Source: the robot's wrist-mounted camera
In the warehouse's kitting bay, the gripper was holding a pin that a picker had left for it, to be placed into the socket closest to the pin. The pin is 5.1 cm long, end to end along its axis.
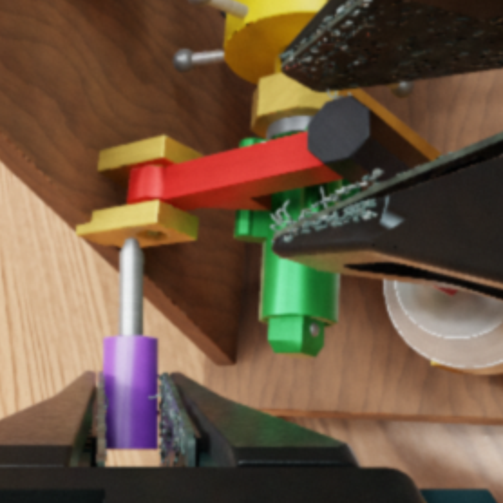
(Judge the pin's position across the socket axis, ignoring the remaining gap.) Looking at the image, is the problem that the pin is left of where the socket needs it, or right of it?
It's left of it.

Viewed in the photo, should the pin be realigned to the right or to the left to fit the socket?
Right

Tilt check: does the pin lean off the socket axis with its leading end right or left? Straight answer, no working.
Left

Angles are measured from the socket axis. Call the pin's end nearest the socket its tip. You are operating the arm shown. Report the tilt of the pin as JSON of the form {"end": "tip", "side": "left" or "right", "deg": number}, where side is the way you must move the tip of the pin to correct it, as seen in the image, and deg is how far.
{"end": "tip", "side": "right", "deg": 4.9}

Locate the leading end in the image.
(131, 238)

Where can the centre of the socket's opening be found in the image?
(152, 235)

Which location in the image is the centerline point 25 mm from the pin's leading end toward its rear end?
(130, 338)

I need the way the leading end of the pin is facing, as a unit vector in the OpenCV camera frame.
[0.00, -0.97, 0.24]

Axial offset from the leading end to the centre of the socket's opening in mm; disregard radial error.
1 mm

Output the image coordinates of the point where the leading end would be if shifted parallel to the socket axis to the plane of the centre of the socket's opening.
(132, 233)

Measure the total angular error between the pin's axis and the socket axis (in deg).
5.0
